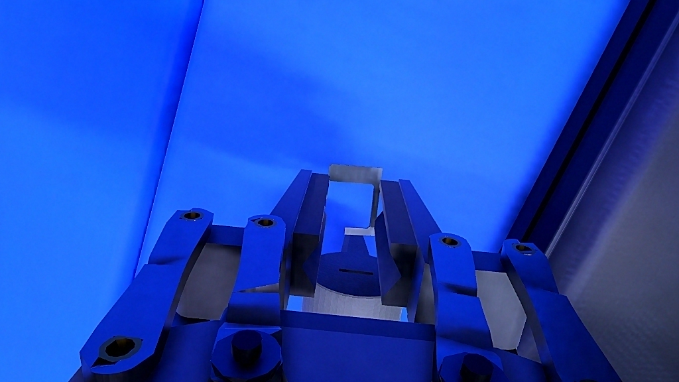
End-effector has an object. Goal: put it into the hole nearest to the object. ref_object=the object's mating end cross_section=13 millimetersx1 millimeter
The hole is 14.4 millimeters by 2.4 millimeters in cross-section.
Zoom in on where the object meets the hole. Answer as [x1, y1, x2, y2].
[280, 130, 430, 280]
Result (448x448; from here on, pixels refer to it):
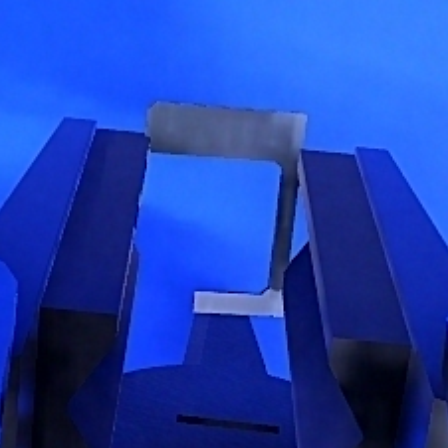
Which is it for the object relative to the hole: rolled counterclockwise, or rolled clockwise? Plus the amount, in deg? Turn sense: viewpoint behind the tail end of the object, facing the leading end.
9.5 deg counterclockwise
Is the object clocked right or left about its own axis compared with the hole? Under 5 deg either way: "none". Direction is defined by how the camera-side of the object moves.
Right
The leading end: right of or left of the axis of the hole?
Left
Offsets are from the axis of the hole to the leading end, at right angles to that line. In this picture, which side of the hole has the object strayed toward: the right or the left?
It has strayed toward the left.
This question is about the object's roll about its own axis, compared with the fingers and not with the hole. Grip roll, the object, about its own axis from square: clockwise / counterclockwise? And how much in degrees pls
10.0 deg counterclockwise
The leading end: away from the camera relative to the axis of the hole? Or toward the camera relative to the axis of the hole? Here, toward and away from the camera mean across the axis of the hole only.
Away
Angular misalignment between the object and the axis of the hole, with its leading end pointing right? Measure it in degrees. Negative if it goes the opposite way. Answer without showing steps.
1.3
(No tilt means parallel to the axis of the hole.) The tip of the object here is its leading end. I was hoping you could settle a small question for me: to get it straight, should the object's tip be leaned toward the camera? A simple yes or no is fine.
No
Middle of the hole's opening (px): (228, 424)
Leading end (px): (237, 313)
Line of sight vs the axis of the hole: 65.3 deg
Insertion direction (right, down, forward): [-0.11, 0.96, 0.24]
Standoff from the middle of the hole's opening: 1.48 cm
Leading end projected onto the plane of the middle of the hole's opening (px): (224, 409)
